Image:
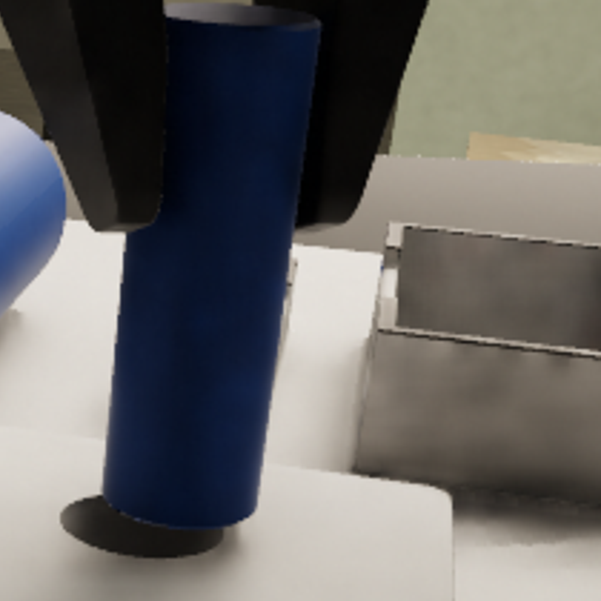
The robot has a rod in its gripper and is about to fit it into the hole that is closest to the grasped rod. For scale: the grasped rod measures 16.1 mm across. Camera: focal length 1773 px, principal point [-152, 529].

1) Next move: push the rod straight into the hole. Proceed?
No. Shift the rod 3.5 mm to the left and 0.8 mm toward the viewer. Then guide it straight in.
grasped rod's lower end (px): [178, 501]
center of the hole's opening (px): [140, 523]
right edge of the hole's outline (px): [223, 533]
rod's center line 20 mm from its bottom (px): [199, 315]
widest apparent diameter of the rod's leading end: 156 px
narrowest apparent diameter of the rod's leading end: 58 px
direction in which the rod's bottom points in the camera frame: [-0.03, 0.92, 0.40]
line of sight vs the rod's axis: 68°
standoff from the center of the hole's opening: 2.7 mm
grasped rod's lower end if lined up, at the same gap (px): [143, 499]
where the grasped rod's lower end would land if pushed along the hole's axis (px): [175, 525]
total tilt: 1°
